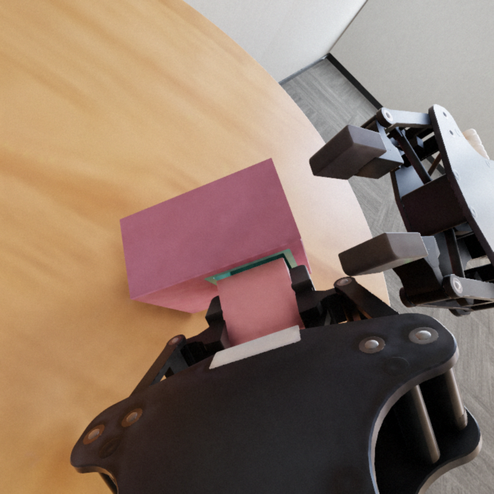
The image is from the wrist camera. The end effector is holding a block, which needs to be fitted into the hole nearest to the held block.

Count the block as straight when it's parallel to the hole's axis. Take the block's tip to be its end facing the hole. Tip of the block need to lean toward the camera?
Yes
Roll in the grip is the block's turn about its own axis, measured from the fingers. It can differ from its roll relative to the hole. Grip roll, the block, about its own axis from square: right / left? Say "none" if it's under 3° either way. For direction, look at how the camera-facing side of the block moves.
none
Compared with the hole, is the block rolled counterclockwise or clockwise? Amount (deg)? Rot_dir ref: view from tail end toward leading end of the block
0°
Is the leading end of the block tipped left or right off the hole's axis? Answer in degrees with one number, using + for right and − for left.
1
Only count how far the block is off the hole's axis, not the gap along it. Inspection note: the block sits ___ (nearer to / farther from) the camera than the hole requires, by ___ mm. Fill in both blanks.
Nearer to, 2.7 mm
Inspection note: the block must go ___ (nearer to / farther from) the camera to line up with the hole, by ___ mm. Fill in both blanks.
Farther from, 2.7 mm
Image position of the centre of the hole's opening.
(256,273)
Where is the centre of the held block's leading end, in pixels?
(258,281)
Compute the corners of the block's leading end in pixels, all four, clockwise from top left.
(215,280), (282,256), (295,282), (238,301)
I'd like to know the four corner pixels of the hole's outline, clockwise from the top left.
(212,278), (283,252), (293,270), (234,290)
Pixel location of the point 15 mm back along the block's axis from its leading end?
(266,312)
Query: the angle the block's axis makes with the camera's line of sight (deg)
65
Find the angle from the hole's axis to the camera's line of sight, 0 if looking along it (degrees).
74
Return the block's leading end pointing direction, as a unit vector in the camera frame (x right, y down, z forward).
[-0.22, -0.83, 0.52]
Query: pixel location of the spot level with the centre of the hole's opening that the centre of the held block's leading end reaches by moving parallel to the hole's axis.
(255,272)
